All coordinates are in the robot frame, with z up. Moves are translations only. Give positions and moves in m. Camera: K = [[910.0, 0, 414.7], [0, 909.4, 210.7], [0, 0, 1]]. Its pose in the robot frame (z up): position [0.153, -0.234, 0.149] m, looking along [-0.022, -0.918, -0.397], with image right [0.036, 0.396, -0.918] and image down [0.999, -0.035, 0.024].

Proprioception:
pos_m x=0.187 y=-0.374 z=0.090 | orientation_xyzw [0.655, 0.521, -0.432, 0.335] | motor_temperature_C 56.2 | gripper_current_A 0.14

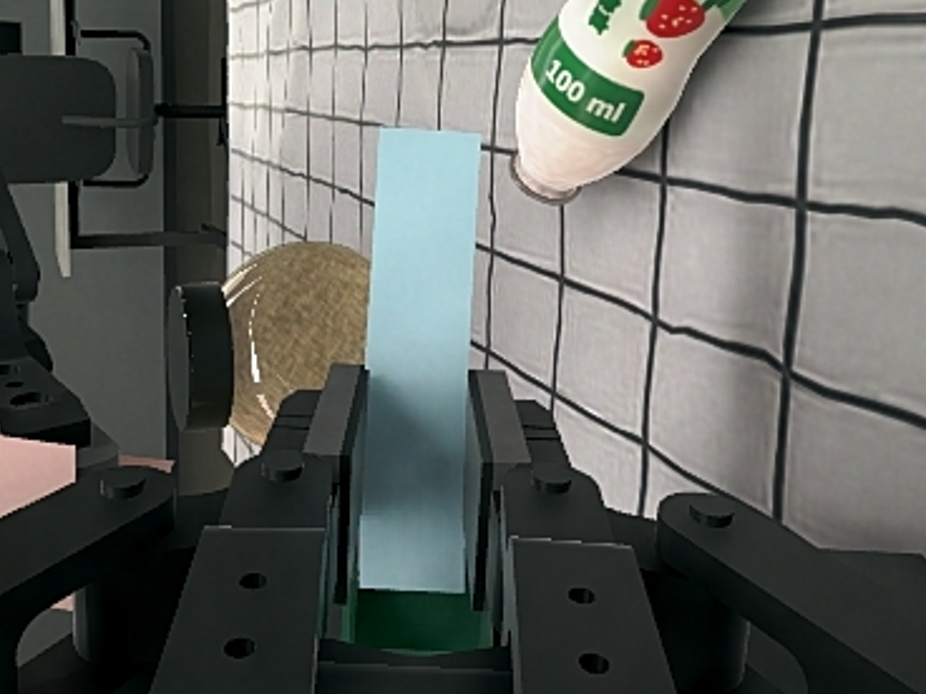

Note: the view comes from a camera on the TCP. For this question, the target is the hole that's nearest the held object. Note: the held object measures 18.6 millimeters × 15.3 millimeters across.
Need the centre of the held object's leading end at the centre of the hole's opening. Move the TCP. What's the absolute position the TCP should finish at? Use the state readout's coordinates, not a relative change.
x=0.191 y=-0.369 z=0.090
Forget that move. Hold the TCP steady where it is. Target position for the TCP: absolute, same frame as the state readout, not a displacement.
x=0.187 y=-0.374 z=0.090
